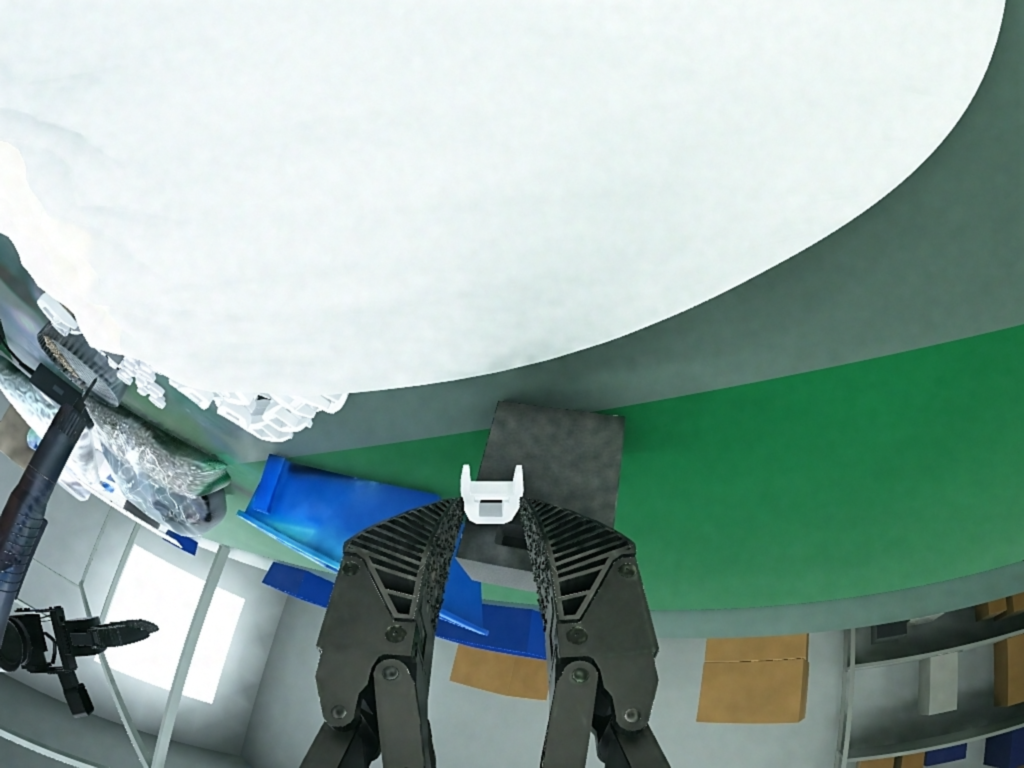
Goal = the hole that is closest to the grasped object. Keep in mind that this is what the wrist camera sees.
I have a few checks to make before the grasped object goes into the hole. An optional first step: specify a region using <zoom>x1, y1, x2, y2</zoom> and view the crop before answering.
<zoom>360, 380, 600, 620</zoom>
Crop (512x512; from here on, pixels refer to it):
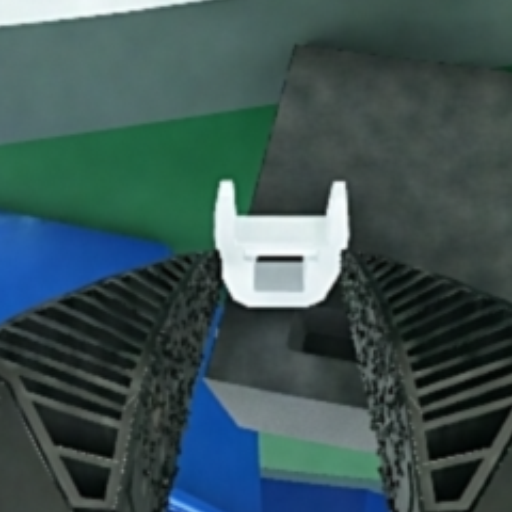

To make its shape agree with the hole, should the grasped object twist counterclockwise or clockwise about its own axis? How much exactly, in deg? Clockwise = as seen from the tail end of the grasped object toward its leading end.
15° clockwise

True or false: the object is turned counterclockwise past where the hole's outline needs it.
True

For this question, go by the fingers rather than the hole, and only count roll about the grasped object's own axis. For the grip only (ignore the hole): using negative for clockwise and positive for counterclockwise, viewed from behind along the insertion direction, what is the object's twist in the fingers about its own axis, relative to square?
2°

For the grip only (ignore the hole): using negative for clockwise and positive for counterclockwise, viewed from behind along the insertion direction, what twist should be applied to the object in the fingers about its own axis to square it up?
-2°

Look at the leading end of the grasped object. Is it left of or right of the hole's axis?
Left

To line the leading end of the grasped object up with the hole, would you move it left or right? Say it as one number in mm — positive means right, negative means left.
12

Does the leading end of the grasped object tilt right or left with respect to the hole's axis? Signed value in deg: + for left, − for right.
12

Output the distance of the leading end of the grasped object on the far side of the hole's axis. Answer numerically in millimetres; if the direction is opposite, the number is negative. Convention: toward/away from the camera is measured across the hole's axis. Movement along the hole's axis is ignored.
12

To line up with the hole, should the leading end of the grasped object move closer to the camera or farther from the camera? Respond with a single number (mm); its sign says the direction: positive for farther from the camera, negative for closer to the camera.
-12

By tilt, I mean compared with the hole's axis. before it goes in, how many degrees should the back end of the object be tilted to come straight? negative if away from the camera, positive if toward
+10°

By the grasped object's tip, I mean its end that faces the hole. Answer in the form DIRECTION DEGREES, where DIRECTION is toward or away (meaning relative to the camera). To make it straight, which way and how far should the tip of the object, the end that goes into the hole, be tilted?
away 10
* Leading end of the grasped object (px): x=277, y=293
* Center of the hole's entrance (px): x=356, y=337
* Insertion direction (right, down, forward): [0.08, 0.60, 0.80]
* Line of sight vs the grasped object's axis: 33°
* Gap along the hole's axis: 2 mm
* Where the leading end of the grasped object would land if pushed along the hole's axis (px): x=278, y=296
